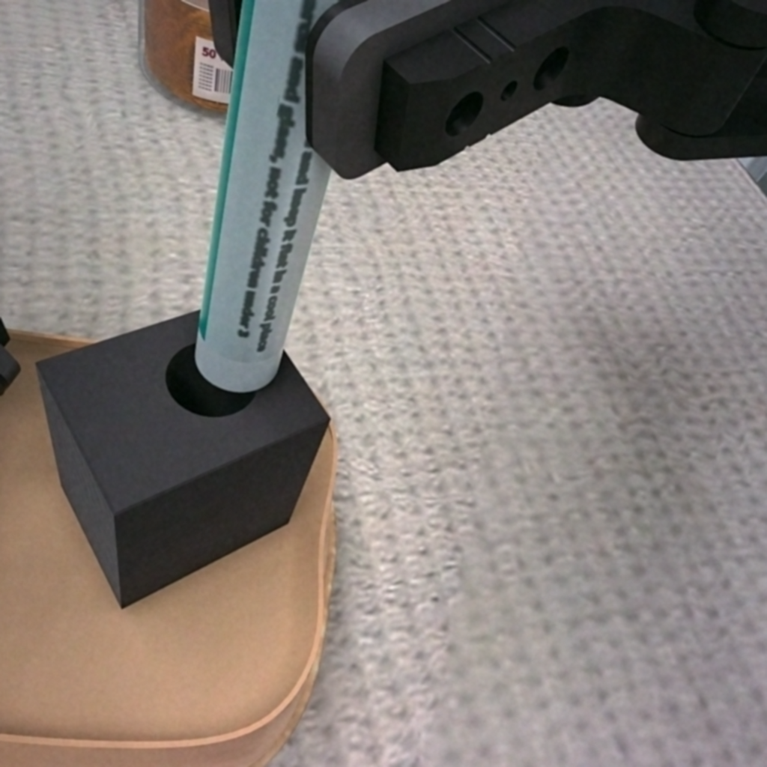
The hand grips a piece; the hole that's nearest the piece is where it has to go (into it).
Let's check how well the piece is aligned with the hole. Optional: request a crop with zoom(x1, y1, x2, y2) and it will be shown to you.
zoom(0, 60, 430, 490)
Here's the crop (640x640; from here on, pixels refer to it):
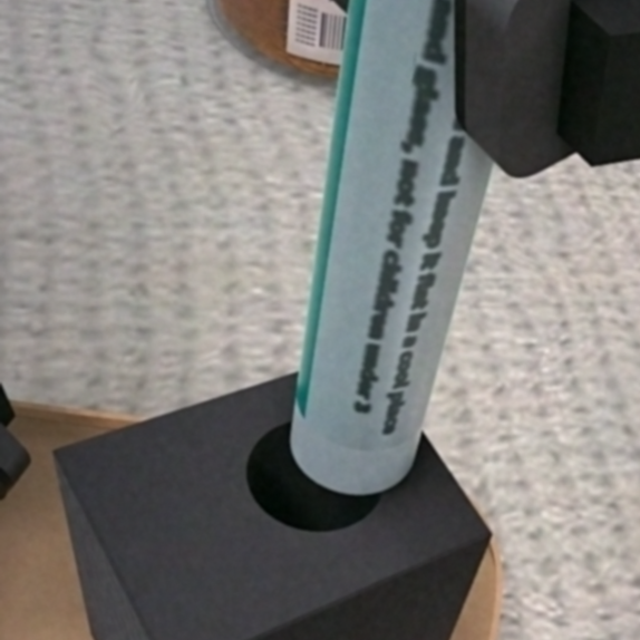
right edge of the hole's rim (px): [385, 483]
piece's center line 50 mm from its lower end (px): [414, 142]
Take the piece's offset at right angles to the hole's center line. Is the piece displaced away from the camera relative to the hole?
Yes
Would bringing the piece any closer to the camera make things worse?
No
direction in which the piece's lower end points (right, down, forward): [-0.28, 0.59, 0.76]
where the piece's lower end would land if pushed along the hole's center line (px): [352, 449]
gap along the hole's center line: 0.8 mm
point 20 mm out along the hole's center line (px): [329, 379]
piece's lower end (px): [353, 446]
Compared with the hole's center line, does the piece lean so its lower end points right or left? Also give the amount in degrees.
left, 0.8°
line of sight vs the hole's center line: 34.0°
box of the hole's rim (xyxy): [246, 418, 385, 531]
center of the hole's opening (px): [317, 473]
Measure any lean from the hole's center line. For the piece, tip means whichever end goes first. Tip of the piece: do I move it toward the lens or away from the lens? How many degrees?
Away from the lens, 2.8°
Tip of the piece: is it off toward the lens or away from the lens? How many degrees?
Toward the lens, 2.8°
